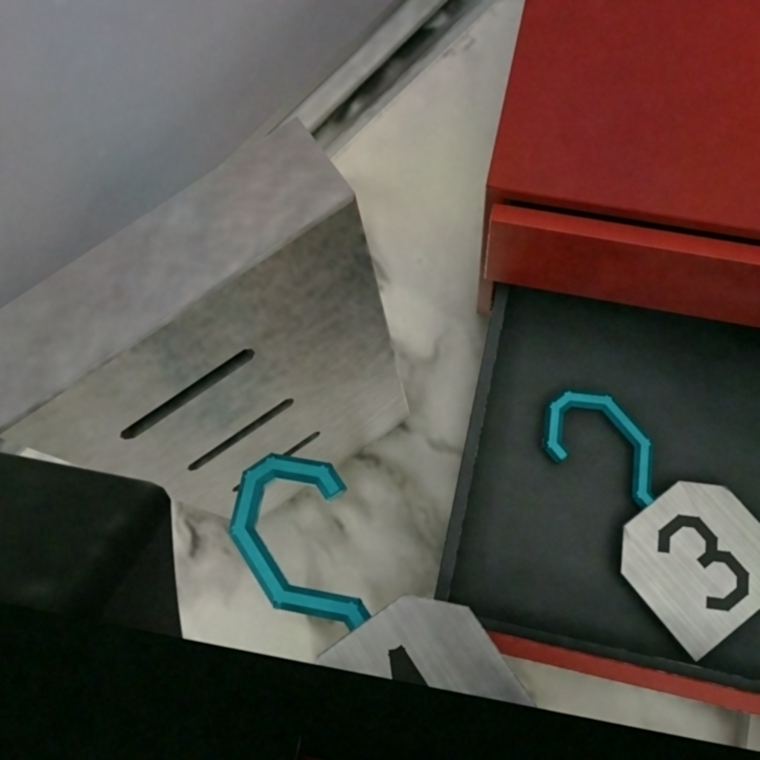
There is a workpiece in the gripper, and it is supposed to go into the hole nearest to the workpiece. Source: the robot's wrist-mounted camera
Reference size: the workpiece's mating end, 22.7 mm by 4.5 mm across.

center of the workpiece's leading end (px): (257, 462)
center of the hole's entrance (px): (241, 434)
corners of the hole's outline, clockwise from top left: (184, 468), (290, 396), (295, 402), (193, 472)
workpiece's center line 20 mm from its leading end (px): (314, 551)
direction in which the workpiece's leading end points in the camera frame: [-0.56, -0.77, 0.30]
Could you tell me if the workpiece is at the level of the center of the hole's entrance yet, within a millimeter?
no
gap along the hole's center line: 5.9 mm
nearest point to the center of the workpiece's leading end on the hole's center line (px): (257, 460)
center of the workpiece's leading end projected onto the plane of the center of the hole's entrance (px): (241, 437)
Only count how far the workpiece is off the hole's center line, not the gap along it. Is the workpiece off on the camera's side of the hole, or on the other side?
the other side
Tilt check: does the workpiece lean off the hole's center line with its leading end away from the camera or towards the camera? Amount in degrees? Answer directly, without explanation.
3° away
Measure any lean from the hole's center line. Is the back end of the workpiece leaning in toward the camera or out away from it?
toward
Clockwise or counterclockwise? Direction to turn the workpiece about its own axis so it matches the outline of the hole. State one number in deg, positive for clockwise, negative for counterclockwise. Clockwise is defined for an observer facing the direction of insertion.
-2
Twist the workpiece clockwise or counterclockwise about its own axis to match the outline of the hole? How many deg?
2° counterclockwise
